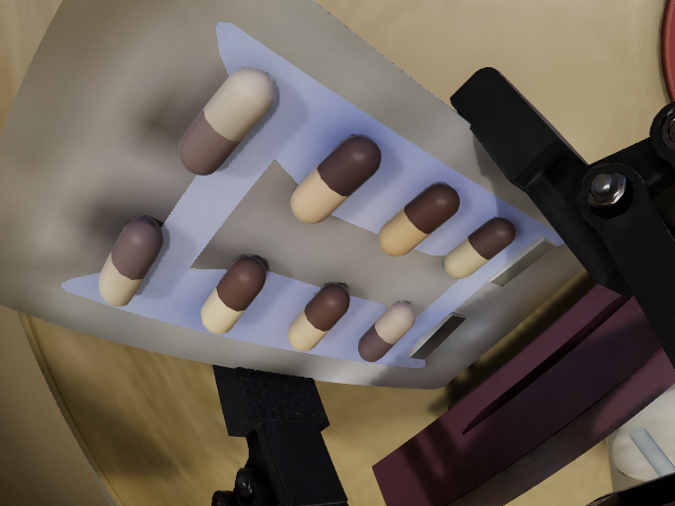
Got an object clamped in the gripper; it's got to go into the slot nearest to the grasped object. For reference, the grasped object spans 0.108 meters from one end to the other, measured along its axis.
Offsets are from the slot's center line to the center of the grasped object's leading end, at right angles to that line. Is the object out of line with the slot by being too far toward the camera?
No
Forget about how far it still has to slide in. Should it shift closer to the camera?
Yes
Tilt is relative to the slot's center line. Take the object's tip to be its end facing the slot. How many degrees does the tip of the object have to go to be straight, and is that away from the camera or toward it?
6°, toward the camera
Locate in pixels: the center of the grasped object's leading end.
(525, 319)
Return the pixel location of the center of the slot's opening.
(546, 364)
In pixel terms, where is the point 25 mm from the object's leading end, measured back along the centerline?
(464, 304)
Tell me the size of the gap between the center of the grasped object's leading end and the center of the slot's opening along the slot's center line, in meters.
0.0029 m
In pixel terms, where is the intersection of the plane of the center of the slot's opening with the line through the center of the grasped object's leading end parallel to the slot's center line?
(531, 321)
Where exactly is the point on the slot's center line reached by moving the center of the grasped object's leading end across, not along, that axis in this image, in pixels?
(539, 363)
